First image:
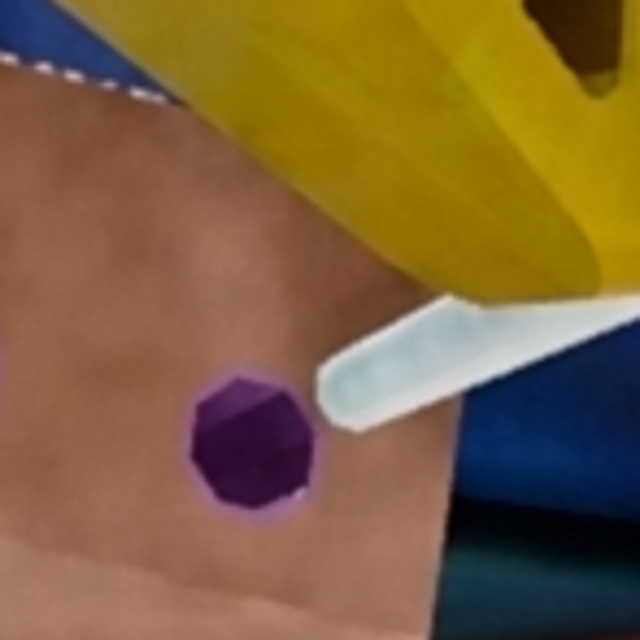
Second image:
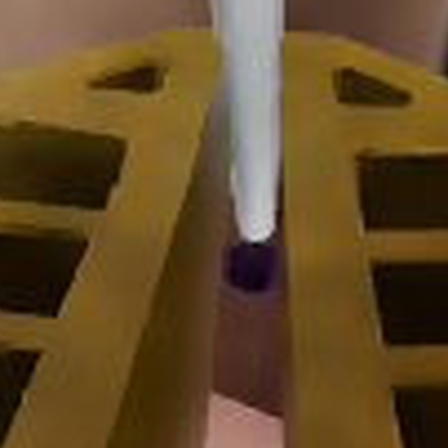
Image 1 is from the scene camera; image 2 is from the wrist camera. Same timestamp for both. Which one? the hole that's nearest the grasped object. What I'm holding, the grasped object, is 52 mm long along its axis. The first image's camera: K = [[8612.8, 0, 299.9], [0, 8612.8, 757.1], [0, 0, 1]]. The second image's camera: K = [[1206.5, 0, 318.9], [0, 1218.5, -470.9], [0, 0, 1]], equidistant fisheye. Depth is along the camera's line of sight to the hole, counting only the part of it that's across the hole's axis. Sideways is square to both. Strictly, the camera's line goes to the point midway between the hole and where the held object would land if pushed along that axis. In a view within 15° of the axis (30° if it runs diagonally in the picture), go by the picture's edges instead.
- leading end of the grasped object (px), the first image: (341, 396)
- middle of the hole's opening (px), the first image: (252, 445)
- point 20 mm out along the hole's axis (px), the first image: (433, 356)
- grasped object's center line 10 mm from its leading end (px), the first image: (452, 343)
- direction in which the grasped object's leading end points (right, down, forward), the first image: [-0.48, 0.19, 0.86]
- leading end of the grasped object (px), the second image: (256, 229)
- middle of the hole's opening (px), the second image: (253, 266)
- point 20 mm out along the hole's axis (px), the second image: (270, 174)
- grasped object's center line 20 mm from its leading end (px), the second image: (252, 127)
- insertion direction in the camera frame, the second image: [-0.12, 0.86, 0.50]
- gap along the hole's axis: 9.3 mm
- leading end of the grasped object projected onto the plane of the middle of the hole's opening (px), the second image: (249, 268)
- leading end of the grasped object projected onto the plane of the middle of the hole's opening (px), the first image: (259, 437)
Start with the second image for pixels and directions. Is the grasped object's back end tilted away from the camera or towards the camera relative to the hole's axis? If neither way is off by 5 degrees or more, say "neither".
neither
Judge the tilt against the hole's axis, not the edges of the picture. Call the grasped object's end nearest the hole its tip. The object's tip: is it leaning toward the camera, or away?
away
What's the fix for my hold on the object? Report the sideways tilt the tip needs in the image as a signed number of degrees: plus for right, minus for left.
-5°
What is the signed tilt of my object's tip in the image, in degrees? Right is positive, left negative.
5°
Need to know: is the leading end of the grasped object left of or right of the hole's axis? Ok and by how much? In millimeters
0.4 mm left
